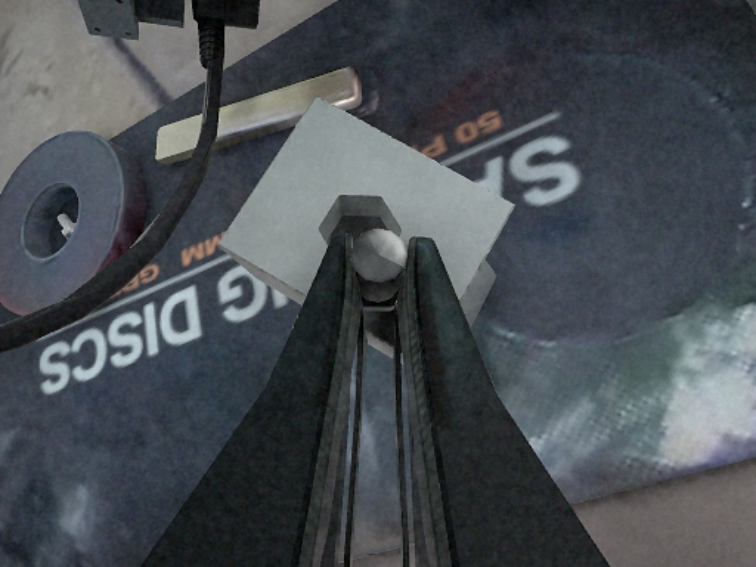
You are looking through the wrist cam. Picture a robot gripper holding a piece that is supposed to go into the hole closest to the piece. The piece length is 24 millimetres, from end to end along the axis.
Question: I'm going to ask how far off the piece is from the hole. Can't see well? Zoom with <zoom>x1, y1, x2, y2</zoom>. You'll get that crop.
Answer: <zoom>170, 150, 510, 490</zoom>
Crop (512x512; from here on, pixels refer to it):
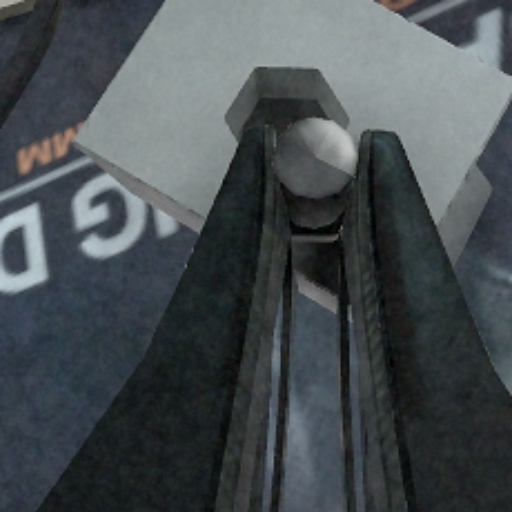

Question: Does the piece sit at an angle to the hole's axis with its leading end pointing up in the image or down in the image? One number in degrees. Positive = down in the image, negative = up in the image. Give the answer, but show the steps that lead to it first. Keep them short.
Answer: Leading end at (312, 203)
20 mm back along its center line: (316, 167)
If it were straight, that would be at (314, 171)
The difference has a component of 4.8 px up in the image
At about 9.11 px/mm, that's 4.8 / 9.11 = 0.5 mm
Its back end leans asin(0.5 / 20) = 1° that way, so its leading end points down in the image
So: 1

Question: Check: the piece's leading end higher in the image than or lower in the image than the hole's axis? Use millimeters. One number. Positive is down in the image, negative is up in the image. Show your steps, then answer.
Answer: Leading end at (312, 203), hole at (287, 119)
Gap along the axis ≈ 2.3 mm
Pushed straight in, it lands at (311, 206)
Its miss has a component of 87.2 px down in the image
Scale that way ≈ 7.12 px/mm
Offset = 87.2 / 7.12 = 12.2 mm
So: 12.2

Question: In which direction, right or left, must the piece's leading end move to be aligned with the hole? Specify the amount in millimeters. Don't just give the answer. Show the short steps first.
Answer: Leading end at (312, 203), hole at (287, 119)
Gap along the axis ≈ 2.3 mm
Pushed straight in, it lands at (311, 206)
Its miss has a component of 24.9 px right
Scale that way ≈ 7.3 px/mm
Offset = 24.9 / 7.3 = 3.4 mm
So: left, 3.4 mm

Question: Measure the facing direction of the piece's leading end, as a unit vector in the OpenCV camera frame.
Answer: [-0.02, 0.20, 0.98]

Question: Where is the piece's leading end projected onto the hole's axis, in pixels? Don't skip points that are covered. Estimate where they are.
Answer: (286, 114)
